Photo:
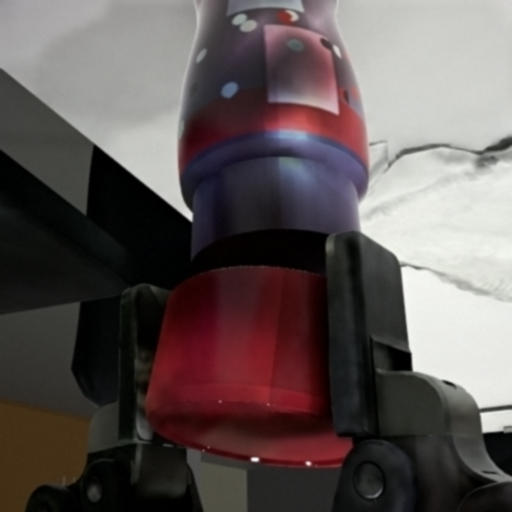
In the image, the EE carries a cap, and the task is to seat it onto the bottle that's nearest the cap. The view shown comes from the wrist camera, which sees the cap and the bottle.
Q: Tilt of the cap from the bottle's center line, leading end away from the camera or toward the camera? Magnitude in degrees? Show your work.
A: If it were straight, the cap would be seen about 71° from end-on
It's seen about 66° from end-on
Its tail end leans 71 - 66 = 5° toward the camera, so its leading end points away from the camera
Final answer: away, 5°
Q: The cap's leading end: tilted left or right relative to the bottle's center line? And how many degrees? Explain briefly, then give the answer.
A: Leading end at [275, 321]
20 mm back along its center line: [264, 405]
If it were straight, that would be at [278, 408]
The difference has a component of 14.0 px left
At about 4.62 px/mm, that's 14.0 / 4.62 = 3.0 mm
Its tail end leans asin(3.0 / 20) = 9° that way, so its leading end points right
Final answer: right, 9°
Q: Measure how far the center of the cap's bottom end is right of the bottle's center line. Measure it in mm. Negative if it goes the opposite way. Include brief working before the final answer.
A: Leading end at [275, 321], bottle at [277, 270]
Gap along the axis ≈ 12.9 mm
Pushed straight on, it lands at [273, 270]
Its miss has a component of 4.7 px left
Scale that way ≈ 4.15 px/mm
Offset = 4.7 / 4.15 = 1.1 mm
Final answer: -1.1
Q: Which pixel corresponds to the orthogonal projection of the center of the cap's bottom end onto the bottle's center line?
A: [280, 320]
